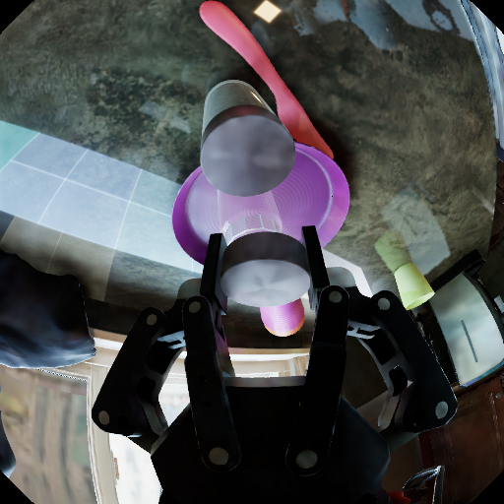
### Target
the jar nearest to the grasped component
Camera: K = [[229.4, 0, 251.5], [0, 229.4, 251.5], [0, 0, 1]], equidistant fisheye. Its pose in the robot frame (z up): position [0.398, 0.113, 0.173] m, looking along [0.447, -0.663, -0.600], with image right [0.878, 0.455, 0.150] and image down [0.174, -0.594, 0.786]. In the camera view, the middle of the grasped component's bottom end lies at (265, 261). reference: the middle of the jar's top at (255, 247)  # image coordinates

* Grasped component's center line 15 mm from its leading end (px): (266, 287)
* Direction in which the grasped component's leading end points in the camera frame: [0.01, -0.76, 0.64]
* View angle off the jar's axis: 52°
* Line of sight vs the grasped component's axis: 52°
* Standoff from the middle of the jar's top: 24.9 mm
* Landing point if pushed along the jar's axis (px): (257, 225)
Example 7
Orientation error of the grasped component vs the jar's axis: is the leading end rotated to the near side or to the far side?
Far side
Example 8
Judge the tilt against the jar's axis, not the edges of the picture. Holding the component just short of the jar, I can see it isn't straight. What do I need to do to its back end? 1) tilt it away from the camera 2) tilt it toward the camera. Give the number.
1
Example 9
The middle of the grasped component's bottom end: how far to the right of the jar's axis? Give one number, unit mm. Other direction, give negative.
3.9
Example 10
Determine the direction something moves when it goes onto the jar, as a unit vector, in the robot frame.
[0.00, 0.00, -1.00]
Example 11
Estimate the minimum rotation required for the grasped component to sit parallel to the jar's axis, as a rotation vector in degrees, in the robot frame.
[-2, 9, 0]
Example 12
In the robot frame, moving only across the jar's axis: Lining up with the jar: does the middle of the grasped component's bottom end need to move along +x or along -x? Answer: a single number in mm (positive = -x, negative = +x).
-8.3
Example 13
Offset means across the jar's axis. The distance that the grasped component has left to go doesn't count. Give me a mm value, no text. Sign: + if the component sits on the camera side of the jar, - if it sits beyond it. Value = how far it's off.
19.5
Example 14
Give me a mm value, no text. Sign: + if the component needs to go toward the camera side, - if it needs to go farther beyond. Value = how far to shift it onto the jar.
-19.5
